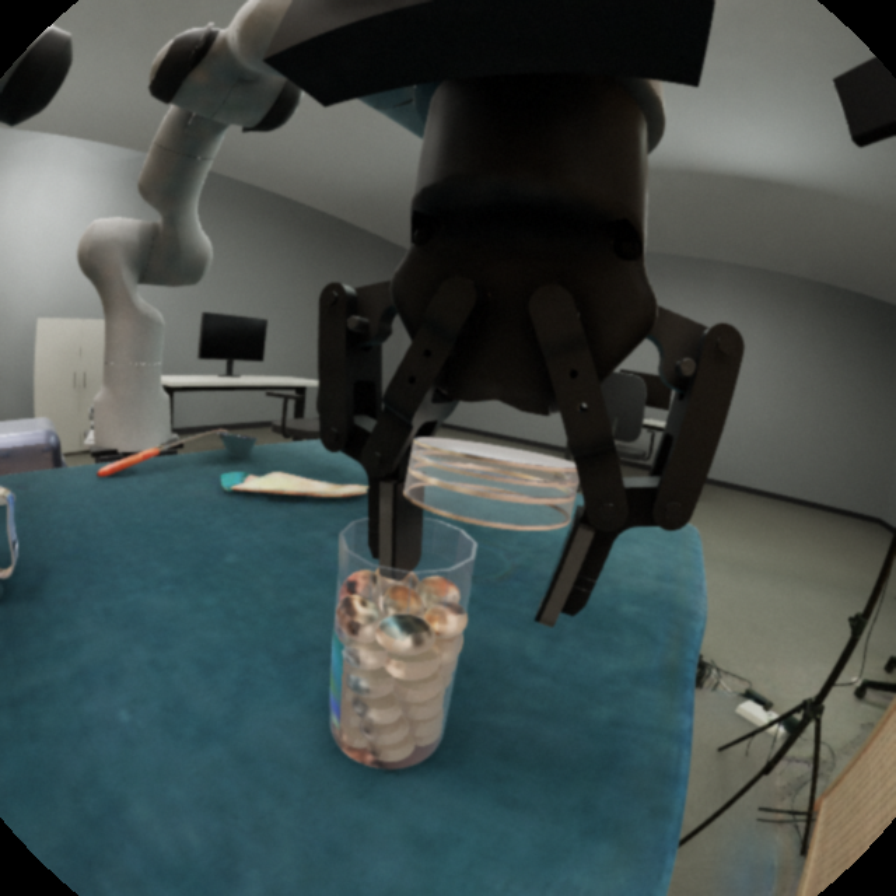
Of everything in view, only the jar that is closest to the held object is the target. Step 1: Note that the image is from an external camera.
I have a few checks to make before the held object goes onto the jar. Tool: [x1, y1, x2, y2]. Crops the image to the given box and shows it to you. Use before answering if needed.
[140, 250, 650, 760]
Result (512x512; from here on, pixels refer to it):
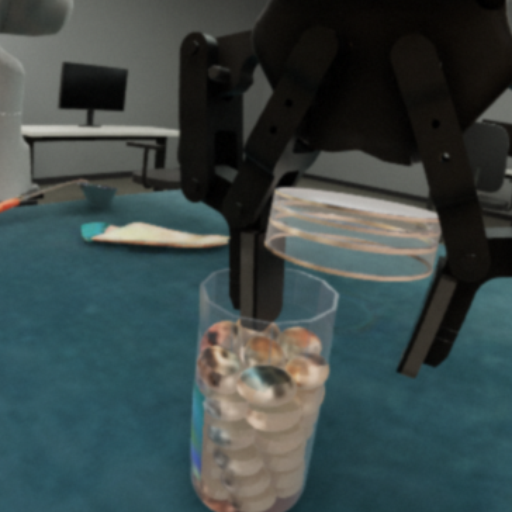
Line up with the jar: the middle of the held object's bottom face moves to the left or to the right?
left
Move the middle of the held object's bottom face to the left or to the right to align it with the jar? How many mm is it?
25 mm left
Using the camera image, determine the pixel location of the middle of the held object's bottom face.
(348, 255)
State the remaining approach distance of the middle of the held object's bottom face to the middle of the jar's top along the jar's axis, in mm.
18 mm
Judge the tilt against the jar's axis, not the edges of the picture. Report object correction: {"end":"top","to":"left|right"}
{"end":"top","to":"left"}
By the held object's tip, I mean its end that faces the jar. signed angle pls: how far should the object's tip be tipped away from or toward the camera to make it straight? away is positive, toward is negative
+6°
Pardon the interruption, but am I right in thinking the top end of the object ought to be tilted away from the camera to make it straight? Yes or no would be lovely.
No
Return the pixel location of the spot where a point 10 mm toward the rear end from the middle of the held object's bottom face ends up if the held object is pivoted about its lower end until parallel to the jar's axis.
(353, 225)
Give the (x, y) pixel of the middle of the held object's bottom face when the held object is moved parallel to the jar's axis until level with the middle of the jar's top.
(340, 304)
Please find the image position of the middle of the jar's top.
(270, 290)
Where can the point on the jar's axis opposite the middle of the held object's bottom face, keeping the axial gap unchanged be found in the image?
(274, 241)
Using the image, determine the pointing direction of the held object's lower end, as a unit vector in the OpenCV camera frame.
[-0.16, 0.98, 0.09]
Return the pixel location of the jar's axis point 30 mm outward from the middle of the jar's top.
(278, 206)
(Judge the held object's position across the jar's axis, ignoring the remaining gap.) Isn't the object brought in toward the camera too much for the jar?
Yes
